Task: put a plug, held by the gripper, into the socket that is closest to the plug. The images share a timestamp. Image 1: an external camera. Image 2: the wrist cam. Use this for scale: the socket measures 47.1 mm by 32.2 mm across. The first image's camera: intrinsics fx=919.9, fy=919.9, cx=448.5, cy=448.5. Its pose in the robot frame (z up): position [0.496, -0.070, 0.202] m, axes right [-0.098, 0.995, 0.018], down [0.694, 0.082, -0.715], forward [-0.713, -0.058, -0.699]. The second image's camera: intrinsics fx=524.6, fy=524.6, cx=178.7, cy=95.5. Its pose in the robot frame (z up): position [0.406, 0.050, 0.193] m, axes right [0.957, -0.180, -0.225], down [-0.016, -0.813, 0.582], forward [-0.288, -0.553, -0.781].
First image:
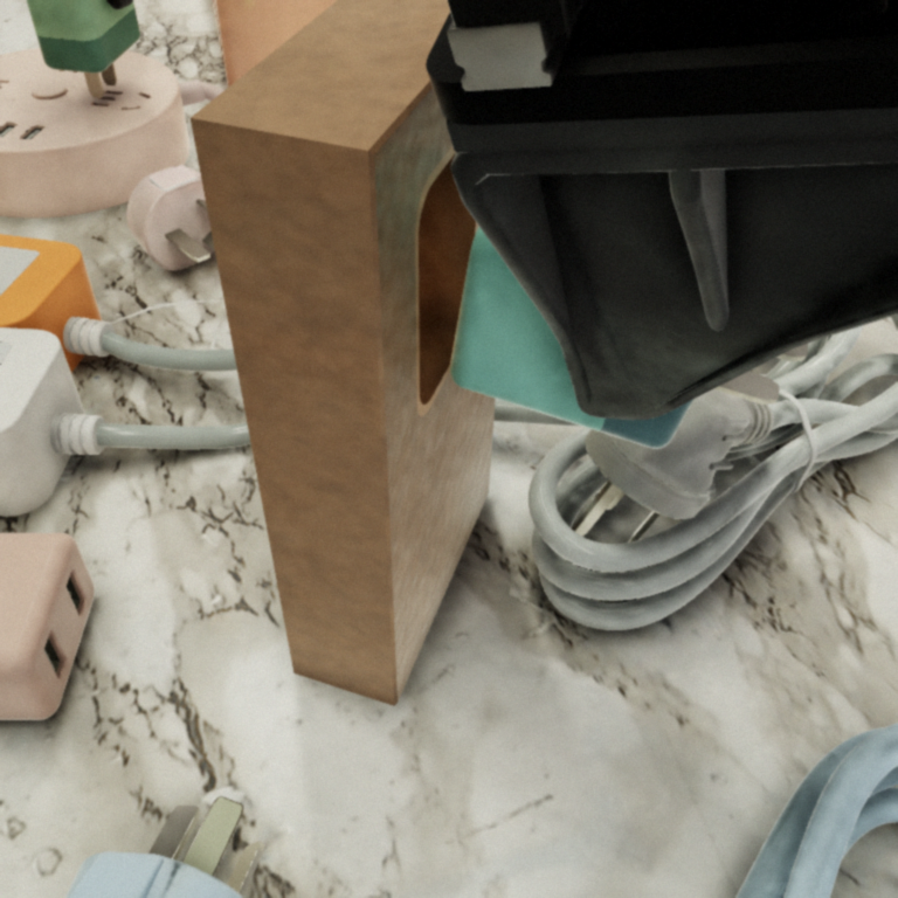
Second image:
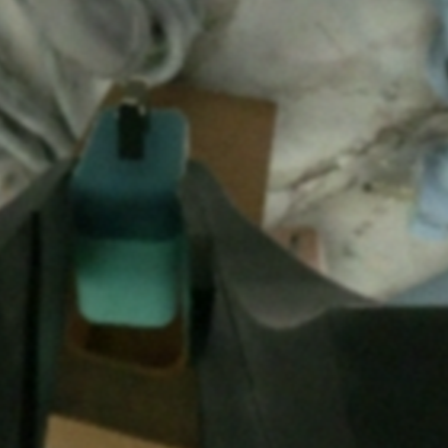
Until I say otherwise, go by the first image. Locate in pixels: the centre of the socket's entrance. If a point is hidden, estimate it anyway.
[448, 273]

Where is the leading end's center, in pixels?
[474, 275]

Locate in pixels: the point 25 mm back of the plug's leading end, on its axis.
[600, 314]

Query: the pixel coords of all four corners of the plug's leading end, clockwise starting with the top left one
[509, 150], [478, 303], [443, 388], [469, 239]

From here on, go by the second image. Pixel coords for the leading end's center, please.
[135, 270]

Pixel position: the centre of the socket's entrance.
[143, 284]

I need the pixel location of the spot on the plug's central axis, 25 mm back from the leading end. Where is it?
[135, 206]

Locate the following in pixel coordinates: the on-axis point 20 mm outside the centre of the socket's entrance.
[143, 242]

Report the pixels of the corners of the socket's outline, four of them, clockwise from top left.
[116, 214], [208, 234], [177, 374], [62, 345]

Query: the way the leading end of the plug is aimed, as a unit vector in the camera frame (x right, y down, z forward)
[-0.03, 0.88, 0.48]

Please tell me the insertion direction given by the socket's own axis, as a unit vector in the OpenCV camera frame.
[-0.05, 0.79, 0.61]

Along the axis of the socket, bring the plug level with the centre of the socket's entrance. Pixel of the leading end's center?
[135, 279]

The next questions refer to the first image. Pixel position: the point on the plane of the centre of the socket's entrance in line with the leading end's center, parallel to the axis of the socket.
[453, 271]

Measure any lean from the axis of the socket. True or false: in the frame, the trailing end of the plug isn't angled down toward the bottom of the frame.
False

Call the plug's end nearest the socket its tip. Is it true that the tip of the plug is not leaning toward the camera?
No

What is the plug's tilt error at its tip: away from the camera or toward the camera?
The tip is off by 7.3° toward the camera.

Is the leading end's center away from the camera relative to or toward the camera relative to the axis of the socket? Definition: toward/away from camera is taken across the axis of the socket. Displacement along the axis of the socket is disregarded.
away

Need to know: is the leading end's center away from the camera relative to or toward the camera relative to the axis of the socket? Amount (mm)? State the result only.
2.7 mm away

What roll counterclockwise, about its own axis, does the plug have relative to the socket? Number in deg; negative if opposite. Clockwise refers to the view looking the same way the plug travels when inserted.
8.7

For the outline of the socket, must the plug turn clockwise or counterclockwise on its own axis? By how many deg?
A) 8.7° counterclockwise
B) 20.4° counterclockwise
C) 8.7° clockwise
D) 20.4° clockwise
C

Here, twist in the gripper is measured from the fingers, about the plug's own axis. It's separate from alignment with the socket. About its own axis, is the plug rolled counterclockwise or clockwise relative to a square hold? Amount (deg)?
5.0° clockwise
